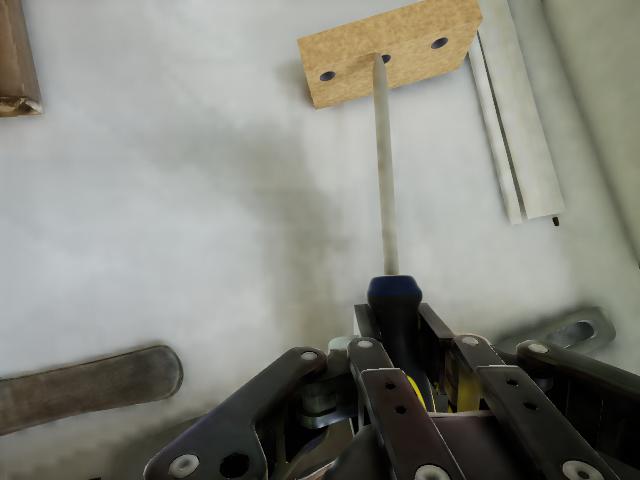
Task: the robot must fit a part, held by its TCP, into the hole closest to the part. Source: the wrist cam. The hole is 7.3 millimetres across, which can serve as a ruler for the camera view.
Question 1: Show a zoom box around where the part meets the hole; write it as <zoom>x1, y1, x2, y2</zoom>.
<zoom>310, 0, 440, 130</zoom>
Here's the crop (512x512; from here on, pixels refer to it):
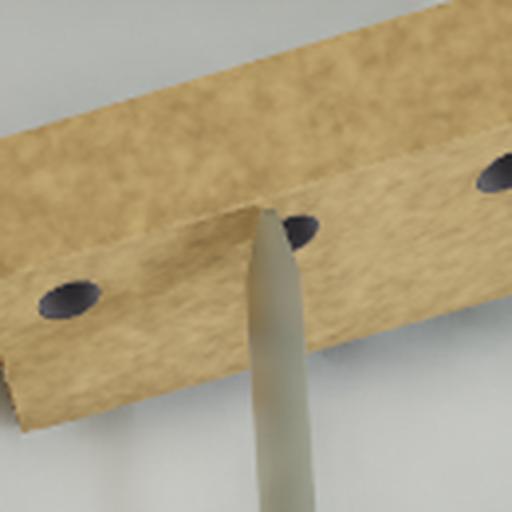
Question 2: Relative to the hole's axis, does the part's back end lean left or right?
Left
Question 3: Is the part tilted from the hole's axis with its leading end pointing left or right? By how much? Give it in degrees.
Right, 11°
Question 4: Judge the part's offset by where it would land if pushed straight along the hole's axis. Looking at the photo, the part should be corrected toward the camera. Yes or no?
No
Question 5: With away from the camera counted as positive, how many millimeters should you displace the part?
9.0 mm
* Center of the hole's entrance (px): (286, 236)
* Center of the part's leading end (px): (268, 213)
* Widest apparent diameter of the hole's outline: 64 px
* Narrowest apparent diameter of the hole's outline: 31 px
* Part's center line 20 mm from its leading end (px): (279, 378)
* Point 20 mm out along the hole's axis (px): (330, 388)
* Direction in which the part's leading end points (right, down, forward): [-0.05, -0.99, 0.11]
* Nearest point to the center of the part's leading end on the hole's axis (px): (290, 248)
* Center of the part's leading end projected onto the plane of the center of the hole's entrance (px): (265, 201)
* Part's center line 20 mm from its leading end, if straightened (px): (313, 372)
